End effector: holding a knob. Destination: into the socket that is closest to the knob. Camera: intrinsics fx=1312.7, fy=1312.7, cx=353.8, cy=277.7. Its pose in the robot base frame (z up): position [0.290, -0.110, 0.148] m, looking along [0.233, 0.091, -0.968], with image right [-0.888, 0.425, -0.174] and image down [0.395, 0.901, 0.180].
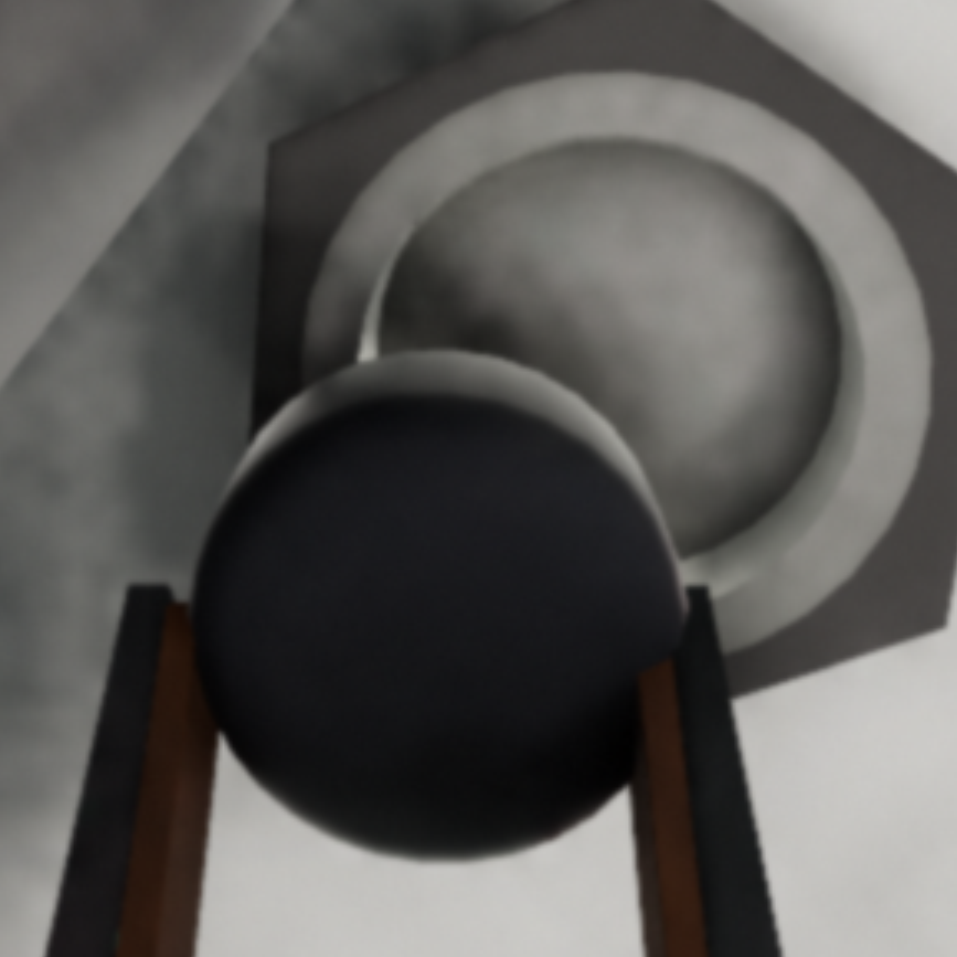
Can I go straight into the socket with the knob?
Not yet. Swing the knob's rear end 5° left, pivoting on its leading end. Move the knob 13.3 mm right and 18.7 mm closer to the camera. Then guide it straight in.
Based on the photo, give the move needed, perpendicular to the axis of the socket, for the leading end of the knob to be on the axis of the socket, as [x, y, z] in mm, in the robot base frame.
[-21.3, -8.5, 0.0]
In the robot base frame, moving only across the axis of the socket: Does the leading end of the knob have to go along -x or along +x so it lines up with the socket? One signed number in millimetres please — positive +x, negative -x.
-21.3
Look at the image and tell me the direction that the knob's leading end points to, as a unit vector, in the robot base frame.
[0.07, -0.04, -1.00]
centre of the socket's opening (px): [603, 384]
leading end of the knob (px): [438, 560]
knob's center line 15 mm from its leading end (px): [434, 628]
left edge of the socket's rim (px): [359, 344]
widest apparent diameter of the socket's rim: 507 px
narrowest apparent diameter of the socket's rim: 480 px
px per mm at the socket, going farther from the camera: 9.7
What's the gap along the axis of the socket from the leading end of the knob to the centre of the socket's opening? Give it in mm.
Can't tell exactly from nearly end-on: probably 4 to 19 mm. A look from the side would help.
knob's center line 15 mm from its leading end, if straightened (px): [419, 626]
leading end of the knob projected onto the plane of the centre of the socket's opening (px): [446, 533]
